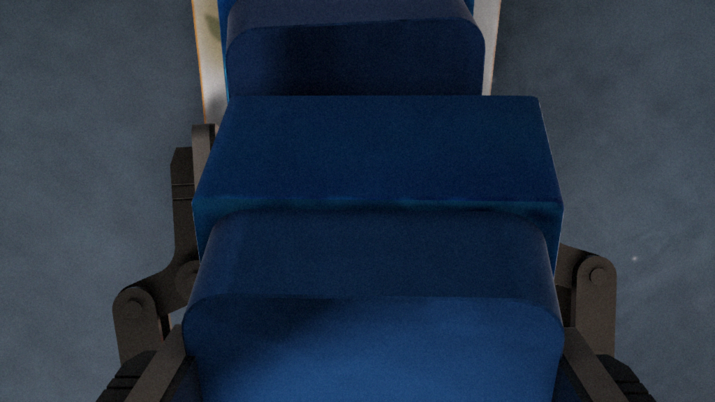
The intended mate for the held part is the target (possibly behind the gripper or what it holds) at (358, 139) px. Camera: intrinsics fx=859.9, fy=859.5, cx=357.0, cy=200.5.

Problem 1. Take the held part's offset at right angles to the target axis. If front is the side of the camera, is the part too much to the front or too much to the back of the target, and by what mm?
Too much to the back, 10.2 mm.
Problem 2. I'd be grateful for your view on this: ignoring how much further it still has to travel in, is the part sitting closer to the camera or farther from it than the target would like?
farther
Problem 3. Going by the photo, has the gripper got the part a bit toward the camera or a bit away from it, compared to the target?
A bit away from the camera, 10.2 mm.
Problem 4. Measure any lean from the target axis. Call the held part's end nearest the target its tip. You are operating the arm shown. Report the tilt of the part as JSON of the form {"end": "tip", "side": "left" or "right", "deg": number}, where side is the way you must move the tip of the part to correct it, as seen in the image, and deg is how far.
{"end": "tip", "side": "left", "deg": 9}
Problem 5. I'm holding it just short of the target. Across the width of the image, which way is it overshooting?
To the right.
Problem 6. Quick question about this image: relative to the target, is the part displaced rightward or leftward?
It's displaced rightward.
